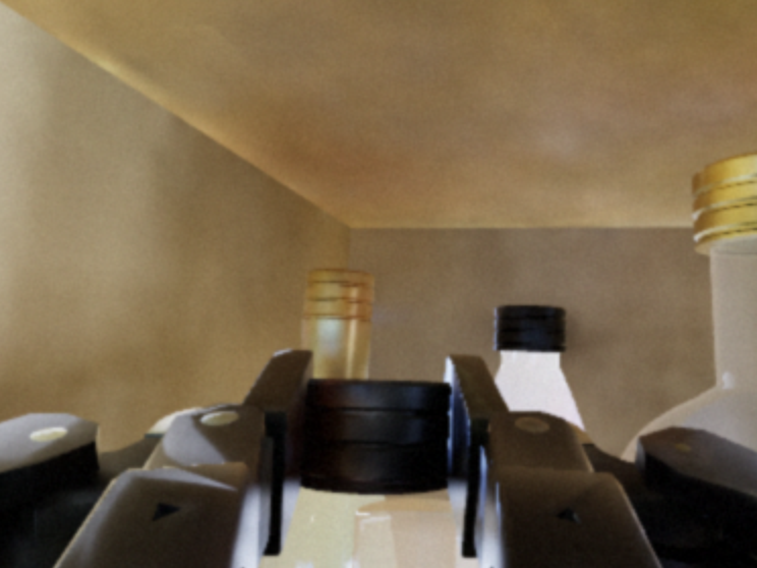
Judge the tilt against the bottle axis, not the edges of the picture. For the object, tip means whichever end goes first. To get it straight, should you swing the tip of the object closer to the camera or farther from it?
farther
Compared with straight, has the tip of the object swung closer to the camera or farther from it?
closer
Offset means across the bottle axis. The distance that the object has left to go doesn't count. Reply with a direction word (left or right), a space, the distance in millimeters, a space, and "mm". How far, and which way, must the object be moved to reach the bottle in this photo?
right 9.2 mm
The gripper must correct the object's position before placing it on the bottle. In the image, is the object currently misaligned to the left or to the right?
To the left
